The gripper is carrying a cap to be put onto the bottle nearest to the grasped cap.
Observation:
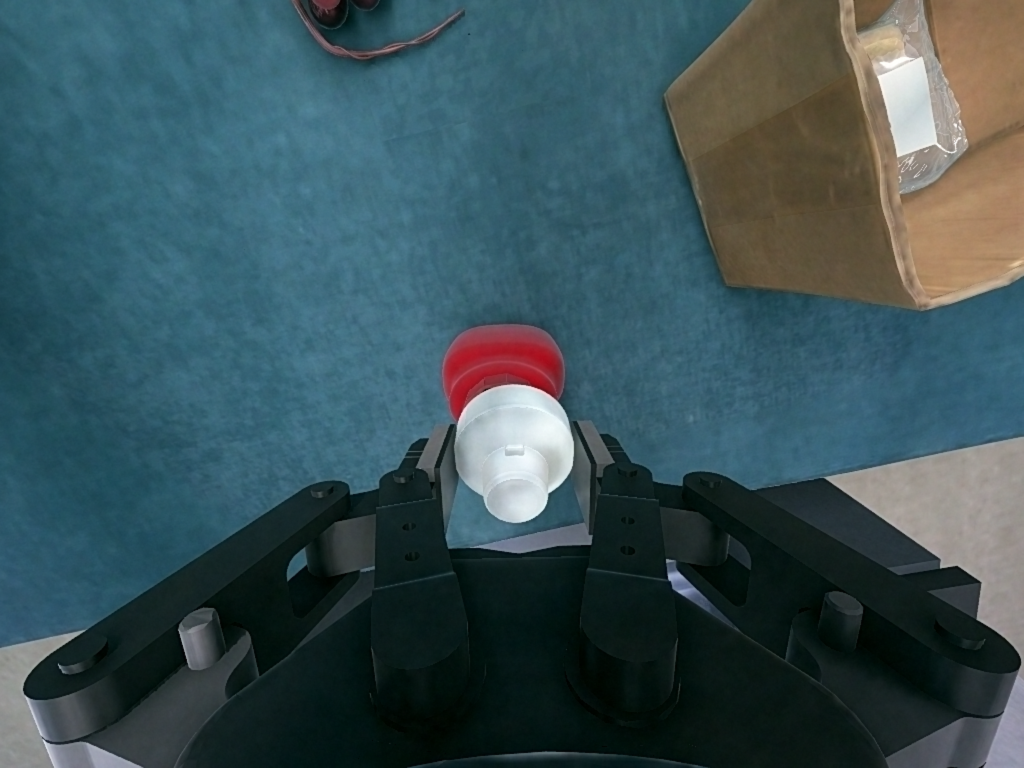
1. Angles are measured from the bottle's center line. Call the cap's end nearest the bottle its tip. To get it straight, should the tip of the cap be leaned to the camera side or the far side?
Lean it 12° to the far side.

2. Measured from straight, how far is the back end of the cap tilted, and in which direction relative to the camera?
12°, away from the camera

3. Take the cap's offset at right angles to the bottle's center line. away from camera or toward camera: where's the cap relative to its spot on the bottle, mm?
toward camera, 3.1 mm

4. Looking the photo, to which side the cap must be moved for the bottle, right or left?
Left

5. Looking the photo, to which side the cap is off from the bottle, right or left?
Right

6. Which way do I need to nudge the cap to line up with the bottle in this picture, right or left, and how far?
Left, 3.8 mm
